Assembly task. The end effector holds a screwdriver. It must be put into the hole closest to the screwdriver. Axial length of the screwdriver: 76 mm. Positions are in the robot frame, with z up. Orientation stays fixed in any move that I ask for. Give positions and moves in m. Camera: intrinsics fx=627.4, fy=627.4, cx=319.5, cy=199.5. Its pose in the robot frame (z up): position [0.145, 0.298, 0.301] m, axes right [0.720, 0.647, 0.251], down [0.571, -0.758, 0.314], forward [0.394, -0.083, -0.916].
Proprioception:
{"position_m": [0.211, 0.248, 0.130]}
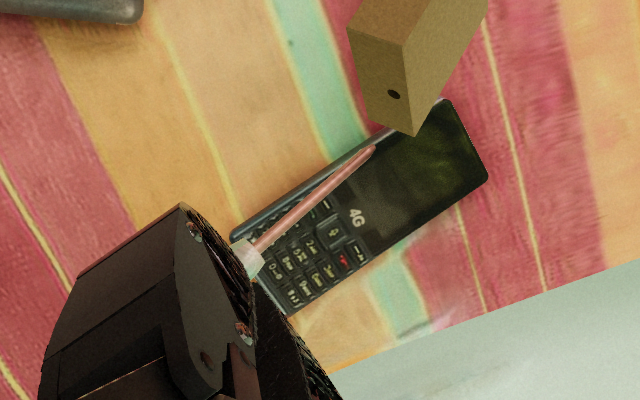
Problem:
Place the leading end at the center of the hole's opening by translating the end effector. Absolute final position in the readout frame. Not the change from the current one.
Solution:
[0.209, 0.266, 0.119]

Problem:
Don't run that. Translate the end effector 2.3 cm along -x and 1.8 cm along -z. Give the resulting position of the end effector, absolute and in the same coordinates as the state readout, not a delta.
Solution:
[0.188, 0.248, 0.112]
